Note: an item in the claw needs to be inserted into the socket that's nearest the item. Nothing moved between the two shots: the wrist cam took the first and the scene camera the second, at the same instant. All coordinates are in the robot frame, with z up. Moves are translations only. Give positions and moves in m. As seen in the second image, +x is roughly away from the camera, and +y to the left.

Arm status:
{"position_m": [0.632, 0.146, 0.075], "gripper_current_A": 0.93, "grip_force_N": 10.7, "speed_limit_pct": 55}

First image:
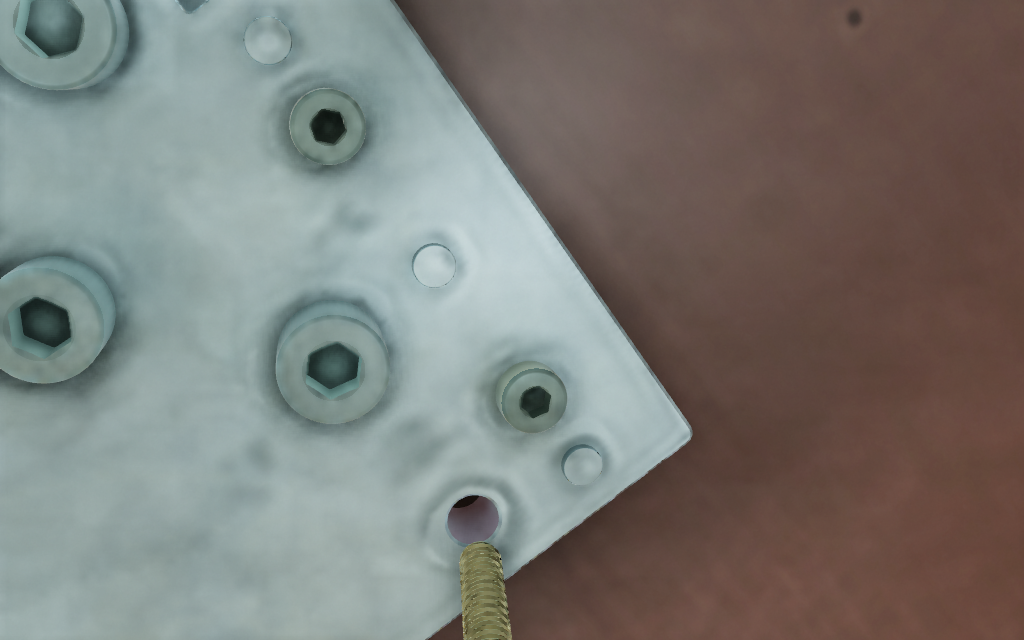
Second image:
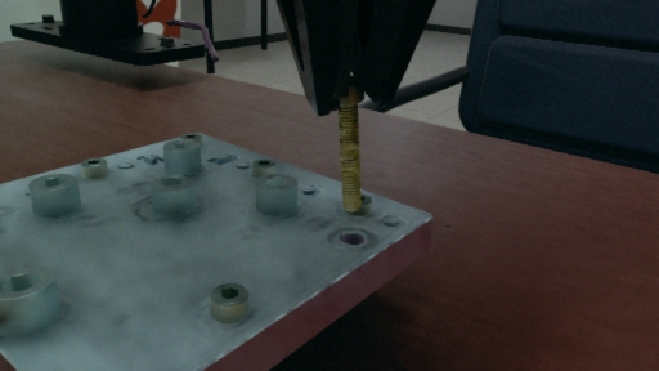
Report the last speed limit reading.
55%
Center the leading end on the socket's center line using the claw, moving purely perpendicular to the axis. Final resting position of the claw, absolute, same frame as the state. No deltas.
[0.633, 0.145, 0.075]
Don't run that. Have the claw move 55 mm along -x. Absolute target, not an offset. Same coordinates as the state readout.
[0.577, 0.146, 0.075]
